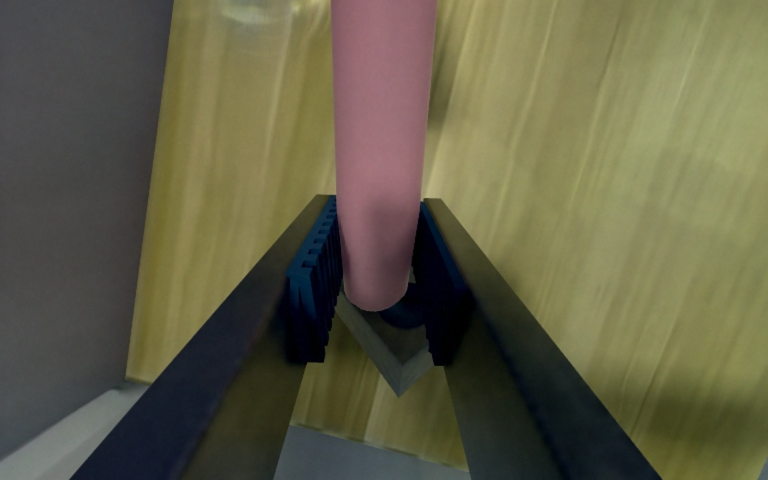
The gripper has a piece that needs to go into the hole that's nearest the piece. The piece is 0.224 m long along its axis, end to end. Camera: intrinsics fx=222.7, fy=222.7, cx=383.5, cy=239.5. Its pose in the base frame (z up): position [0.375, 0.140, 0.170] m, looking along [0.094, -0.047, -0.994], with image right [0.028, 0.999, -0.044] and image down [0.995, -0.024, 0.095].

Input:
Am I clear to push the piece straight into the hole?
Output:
Not yet. Move the piece 12 mm to the right and 6 mm away from the viewer. Then slide it straight in.
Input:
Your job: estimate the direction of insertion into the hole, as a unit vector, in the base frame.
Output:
[0.86, -0.06, -0.50]
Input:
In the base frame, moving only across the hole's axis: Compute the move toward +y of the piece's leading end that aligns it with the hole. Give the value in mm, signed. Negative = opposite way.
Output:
13
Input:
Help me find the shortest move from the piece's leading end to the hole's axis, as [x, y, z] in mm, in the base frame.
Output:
[-1.9, 12.7, -4.7]
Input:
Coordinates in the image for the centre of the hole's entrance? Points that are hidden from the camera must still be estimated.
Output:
x=406, y=303
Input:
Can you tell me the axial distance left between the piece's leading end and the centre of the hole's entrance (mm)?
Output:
13
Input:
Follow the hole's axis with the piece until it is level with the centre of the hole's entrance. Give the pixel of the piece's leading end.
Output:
x=376, y=312
